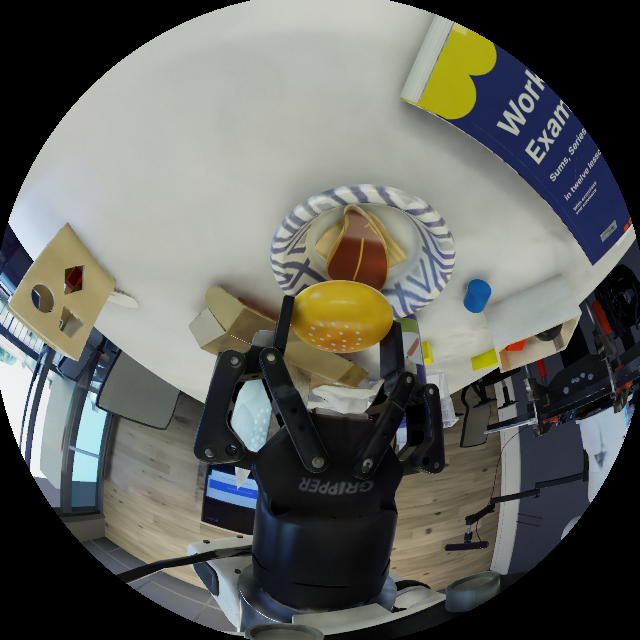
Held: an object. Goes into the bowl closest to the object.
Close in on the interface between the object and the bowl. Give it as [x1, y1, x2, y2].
[240, 10, 570, 340]
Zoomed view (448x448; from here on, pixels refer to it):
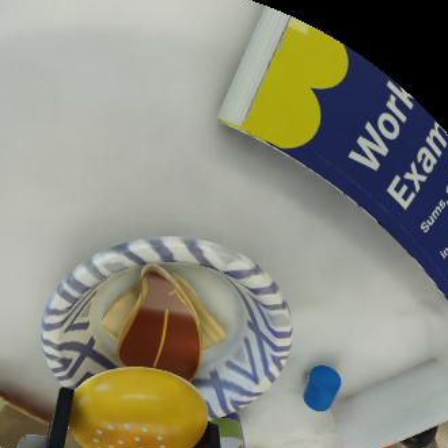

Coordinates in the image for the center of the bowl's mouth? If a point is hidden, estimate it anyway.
[167, 360]

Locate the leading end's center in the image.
[137, 413]

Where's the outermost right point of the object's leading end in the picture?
[204, 412]

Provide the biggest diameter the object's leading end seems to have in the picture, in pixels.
135 px

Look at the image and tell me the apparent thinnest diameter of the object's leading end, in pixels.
82 px

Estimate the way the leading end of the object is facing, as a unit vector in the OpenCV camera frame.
[0.08, -0.82, 0.57]

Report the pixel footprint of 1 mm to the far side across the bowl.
1.2

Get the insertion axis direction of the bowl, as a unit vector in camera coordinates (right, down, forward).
[0.08, -0.84, 0.53]

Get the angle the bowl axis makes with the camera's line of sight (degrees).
46°

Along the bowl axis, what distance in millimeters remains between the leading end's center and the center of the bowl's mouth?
37.0 mm

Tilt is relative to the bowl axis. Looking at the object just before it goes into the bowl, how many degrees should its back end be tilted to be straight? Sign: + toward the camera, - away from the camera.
-2°

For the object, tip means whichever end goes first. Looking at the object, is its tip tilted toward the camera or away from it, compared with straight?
away

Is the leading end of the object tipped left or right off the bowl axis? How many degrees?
Left, 1°

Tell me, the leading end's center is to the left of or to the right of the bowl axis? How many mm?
Left, 17.2 mm

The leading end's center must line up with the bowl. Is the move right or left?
Right
